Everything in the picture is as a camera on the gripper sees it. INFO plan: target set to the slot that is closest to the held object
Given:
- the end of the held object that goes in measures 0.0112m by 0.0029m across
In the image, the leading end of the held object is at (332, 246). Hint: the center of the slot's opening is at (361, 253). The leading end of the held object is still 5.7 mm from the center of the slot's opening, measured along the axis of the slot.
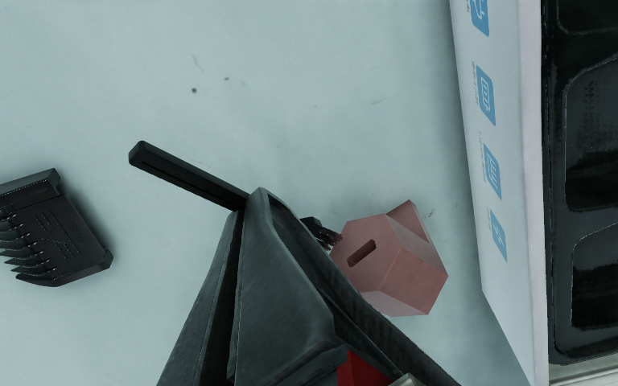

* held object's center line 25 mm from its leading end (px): (284, 222)
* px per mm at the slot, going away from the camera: 2.2
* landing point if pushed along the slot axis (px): (342, 251)
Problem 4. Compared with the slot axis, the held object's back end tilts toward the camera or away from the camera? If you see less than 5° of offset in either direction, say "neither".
neither
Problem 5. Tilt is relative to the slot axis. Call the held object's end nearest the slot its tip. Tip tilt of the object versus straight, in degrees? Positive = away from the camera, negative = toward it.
+2°
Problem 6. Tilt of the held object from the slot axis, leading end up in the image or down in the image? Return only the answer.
up
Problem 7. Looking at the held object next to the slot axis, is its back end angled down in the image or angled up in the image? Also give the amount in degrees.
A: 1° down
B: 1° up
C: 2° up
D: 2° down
D
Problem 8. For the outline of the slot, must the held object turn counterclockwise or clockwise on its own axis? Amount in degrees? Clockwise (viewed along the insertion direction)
2° counterclockwise
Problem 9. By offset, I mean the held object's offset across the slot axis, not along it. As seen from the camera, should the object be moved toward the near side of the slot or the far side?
near
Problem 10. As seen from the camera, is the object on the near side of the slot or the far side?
far
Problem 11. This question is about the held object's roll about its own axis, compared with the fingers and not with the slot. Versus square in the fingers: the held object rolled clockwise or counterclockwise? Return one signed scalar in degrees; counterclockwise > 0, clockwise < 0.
-2
